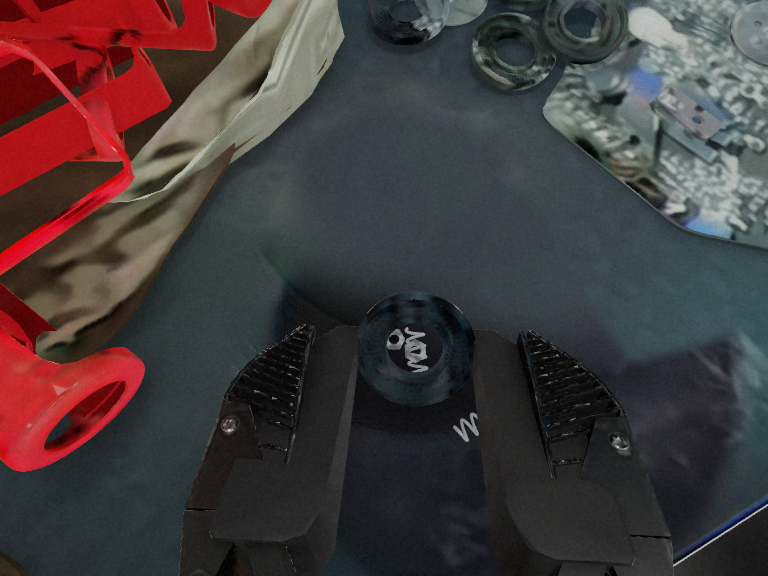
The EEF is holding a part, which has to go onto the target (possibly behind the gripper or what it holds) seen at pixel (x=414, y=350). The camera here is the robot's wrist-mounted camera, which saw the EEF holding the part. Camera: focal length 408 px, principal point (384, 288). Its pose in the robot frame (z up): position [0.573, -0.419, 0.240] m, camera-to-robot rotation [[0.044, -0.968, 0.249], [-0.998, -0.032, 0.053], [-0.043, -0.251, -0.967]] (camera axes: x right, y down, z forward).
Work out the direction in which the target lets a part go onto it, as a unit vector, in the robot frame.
[0.00, 0.00, -1.00]

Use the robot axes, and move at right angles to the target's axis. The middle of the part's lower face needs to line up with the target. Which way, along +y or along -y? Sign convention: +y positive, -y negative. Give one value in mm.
-0.4

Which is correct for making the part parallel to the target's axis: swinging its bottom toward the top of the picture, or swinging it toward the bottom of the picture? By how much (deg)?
28° down

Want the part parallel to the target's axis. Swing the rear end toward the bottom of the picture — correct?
No
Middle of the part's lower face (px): (414, 346)
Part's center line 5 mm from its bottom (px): (414, 350)
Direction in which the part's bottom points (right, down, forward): [0.09, -0.23, 0.97]
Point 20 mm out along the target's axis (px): (416, 345)

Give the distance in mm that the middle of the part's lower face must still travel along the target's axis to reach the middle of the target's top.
Hard to tell from nearly end-on: probably 8 to 27 mm. A side view would settle it.
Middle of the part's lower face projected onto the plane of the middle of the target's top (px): (413, 349)
